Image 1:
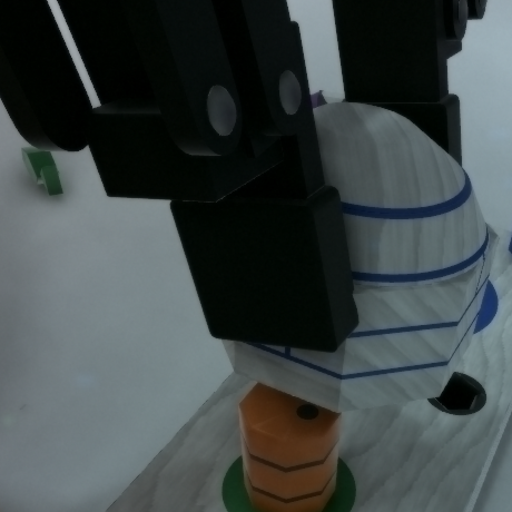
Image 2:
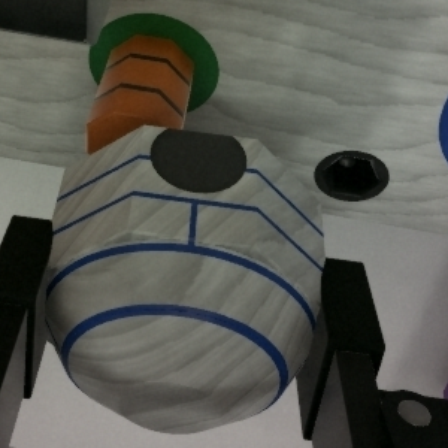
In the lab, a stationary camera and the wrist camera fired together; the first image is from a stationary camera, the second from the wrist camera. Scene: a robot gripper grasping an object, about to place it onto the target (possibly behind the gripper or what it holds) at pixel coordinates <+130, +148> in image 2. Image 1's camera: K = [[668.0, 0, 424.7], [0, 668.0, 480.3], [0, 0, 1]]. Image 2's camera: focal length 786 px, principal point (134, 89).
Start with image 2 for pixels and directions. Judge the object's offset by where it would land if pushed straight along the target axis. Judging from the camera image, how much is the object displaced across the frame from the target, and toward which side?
10.9 mm toward the right

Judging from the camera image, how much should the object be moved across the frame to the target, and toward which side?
10.9 mm toward the left

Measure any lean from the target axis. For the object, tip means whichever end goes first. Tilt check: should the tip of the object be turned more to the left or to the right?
right

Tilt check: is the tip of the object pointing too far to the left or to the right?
left

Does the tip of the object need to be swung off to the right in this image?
Yes.

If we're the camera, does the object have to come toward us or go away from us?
toward us

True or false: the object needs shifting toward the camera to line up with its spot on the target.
True

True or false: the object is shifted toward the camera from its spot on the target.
False
